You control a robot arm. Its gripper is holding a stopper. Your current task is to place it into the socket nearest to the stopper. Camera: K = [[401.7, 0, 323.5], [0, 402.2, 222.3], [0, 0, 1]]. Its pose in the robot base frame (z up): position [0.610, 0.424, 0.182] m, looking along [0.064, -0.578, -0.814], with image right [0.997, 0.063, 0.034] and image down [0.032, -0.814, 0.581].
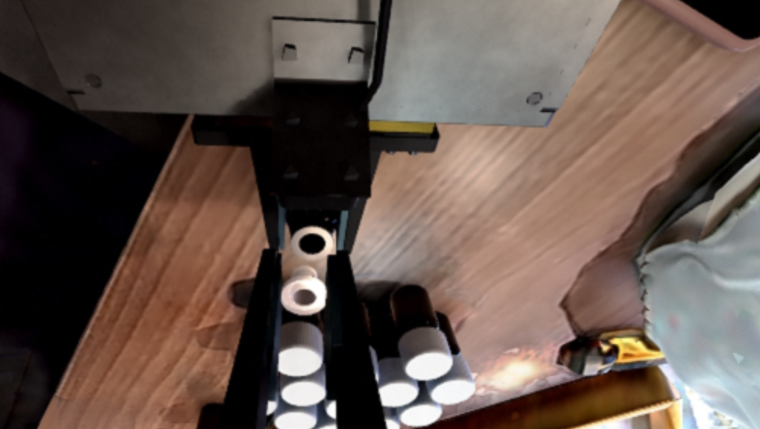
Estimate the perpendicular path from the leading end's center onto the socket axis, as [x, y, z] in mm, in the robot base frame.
[3.2, -2.3, 0.0]

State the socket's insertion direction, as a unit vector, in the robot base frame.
[0.00, 0.00, -1.00]

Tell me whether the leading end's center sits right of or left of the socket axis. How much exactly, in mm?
3.0 mm left

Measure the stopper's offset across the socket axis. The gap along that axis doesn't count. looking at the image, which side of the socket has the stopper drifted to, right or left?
left

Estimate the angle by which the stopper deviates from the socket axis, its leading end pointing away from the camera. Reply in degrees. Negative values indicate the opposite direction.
3

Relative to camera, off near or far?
Near

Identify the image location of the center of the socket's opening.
(312, 243)

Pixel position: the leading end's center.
(304, 275)

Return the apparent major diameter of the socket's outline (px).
25

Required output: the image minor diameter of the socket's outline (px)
20

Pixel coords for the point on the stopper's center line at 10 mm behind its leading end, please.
(304, 293)

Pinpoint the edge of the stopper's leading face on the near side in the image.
(304, 264)

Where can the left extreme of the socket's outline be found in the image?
(299, 244)

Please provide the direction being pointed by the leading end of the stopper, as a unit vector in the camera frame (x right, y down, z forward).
[-0.03, -0.53, 0.85]

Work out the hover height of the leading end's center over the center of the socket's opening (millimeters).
22.3

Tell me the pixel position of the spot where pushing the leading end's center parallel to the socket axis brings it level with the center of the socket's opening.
(304, 239)
